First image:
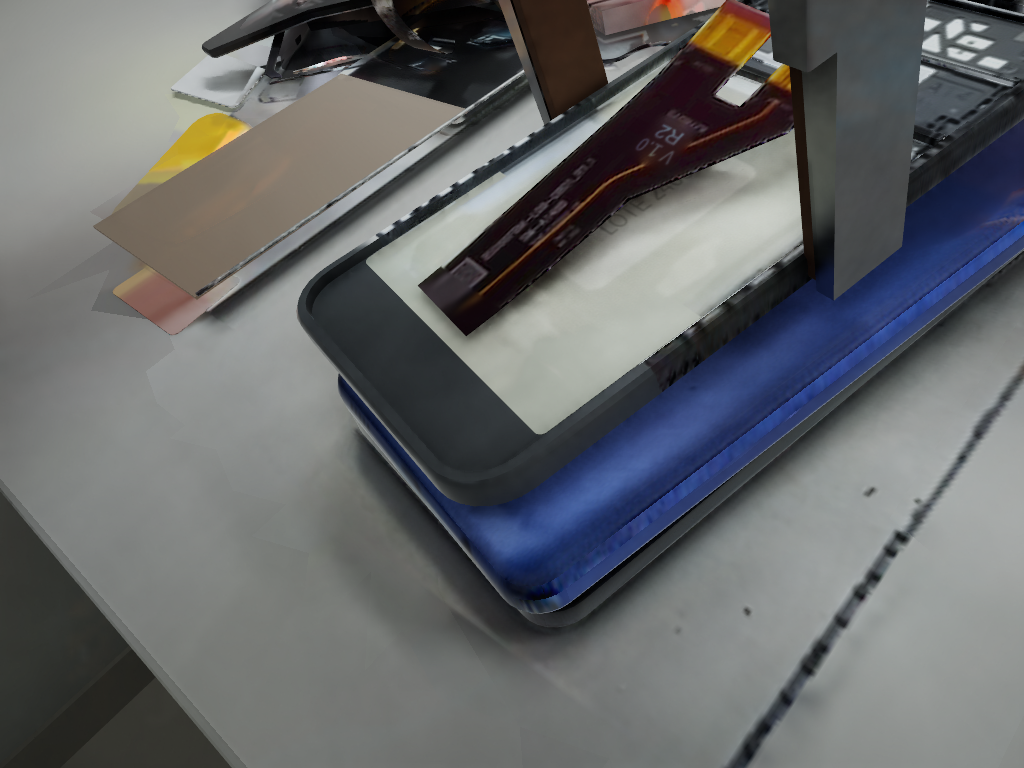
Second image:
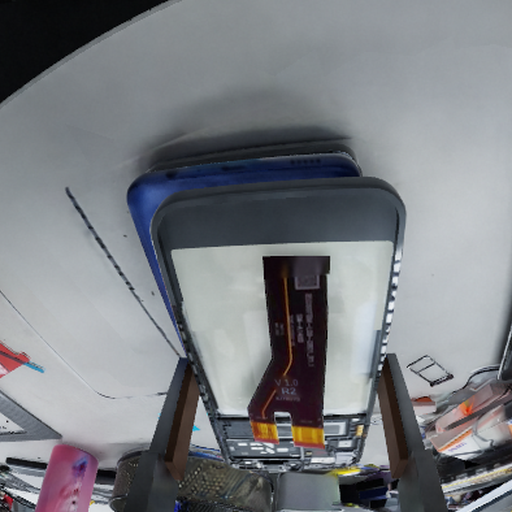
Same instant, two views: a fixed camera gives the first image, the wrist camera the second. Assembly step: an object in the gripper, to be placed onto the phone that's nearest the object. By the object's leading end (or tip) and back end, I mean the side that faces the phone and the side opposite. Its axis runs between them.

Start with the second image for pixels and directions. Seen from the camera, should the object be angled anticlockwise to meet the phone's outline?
Yes

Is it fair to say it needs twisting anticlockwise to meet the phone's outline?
Yes

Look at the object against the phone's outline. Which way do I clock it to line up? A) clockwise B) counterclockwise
B

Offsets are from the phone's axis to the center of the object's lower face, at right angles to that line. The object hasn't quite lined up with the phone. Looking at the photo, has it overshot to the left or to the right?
It has overshot to the right.

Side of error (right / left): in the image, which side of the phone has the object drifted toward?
Right

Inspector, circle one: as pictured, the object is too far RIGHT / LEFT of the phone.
Right

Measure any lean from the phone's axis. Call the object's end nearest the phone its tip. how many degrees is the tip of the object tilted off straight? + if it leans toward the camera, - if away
-4°

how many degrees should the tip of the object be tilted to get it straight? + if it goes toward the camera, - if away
+4°

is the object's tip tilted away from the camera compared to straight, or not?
yes
